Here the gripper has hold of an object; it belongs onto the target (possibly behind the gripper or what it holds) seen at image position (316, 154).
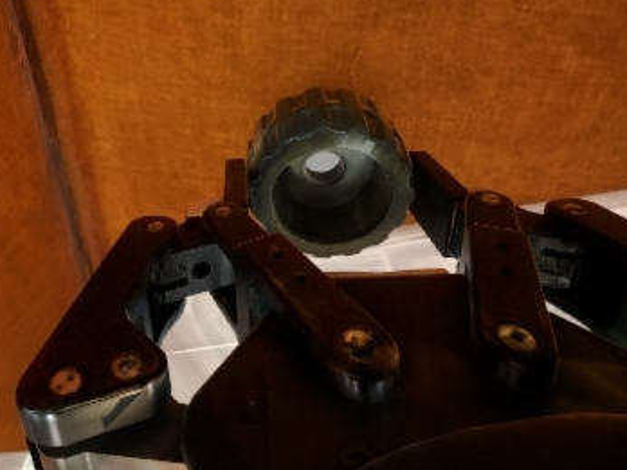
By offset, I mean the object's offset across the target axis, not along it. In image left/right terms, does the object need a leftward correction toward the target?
Yes
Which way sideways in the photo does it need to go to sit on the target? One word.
left
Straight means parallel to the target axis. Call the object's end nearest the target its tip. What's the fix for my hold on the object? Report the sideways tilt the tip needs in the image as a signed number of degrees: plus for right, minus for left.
4°
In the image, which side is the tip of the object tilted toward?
Left
